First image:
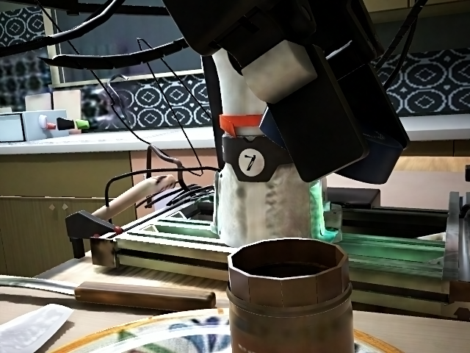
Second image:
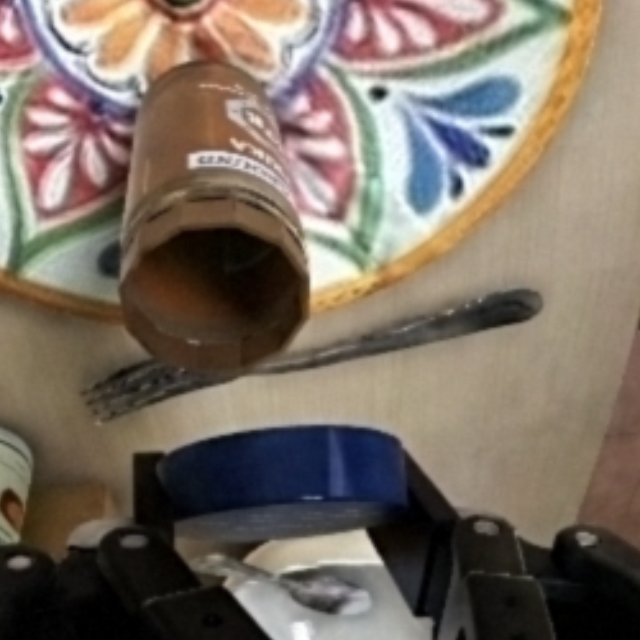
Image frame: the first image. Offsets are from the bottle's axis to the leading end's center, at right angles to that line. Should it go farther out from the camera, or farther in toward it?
Farther in toward the camera, 7.8 mm.
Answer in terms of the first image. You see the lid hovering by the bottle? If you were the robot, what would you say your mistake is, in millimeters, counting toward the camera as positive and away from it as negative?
-7.8 mm
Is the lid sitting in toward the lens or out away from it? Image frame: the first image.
out
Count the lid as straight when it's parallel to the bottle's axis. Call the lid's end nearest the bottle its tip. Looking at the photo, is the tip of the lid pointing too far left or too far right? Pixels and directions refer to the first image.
It's pointing too far left.
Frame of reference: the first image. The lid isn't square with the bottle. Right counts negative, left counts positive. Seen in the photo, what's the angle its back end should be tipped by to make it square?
26.3°
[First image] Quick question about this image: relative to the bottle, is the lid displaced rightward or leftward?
It's displaced rightward.
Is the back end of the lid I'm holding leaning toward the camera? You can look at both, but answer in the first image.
Yes.
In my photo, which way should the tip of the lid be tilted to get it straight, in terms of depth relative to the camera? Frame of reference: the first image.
Toward the camera
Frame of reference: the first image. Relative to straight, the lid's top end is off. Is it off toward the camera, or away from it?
toward
